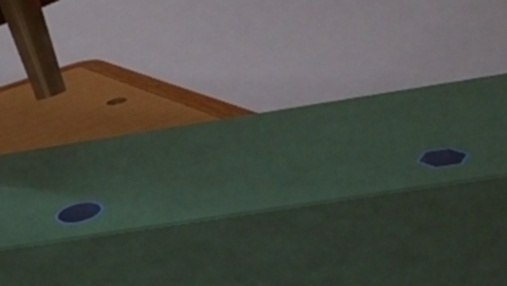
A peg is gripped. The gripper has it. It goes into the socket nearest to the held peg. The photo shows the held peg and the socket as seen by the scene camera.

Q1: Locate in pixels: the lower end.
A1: (51, 95)

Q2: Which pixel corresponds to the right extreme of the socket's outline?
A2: (100, 207)

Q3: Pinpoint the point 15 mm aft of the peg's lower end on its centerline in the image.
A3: (19, 2)

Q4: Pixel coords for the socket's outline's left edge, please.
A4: (57, 217)

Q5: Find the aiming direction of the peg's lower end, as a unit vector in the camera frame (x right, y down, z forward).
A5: [0.30, 0.91, 0.27]

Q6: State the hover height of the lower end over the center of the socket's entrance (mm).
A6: 20.9 mm

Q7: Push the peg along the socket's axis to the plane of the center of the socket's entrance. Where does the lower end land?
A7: (79, 211)

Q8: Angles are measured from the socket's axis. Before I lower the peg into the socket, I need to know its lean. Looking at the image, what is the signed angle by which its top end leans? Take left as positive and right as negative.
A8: 5.7°

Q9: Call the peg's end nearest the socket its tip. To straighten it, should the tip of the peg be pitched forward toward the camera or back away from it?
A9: The tip should be pitched back away from the camera.

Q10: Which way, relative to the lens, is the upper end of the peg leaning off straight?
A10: Away from the lens

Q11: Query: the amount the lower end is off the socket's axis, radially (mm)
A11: 0.3 mm
